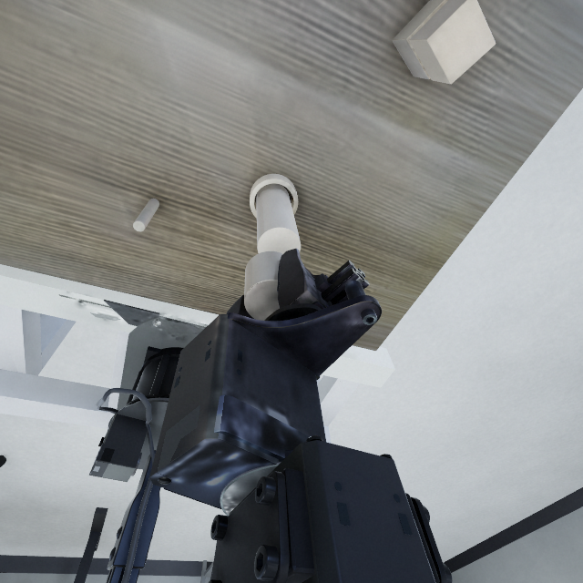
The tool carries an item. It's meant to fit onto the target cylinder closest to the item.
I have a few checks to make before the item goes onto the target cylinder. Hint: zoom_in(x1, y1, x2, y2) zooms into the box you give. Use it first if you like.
zoom_in(210, 220, 320, 330)
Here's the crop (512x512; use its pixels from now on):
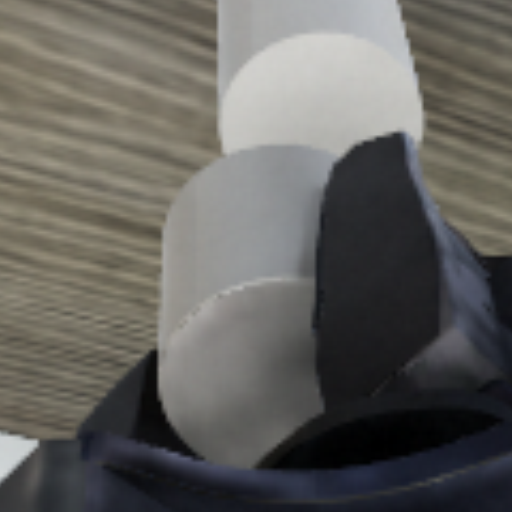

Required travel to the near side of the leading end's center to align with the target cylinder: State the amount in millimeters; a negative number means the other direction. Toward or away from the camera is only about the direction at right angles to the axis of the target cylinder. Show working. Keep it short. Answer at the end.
Leading end at (281, 245), target cylinder at (322, 126)
Gap along the axis ≈ 30.9 mm
Pushed straight on, it lands at (273, 125)
Its miss has a component of 5.1 px to the near side
Scale that way ≈ 6.28 px/mm
Offset = 5.1 / 6.28 = 0.8 mm
So: -0.8

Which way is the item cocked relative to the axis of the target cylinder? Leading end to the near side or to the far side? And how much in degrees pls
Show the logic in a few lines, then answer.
If it were straight, the item would be seen about 33° from end-on
It's seen about 33° from end-on
Its rear end leans 33 - 33 = 0°
So: 0 degrees
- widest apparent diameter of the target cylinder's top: 203 px
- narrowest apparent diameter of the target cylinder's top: 178 px
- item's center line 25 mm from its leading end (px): (291, 365)
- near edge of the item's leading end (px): (270, 142)
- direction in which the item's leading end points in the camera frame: [-0.10, -0.58, 0.81]
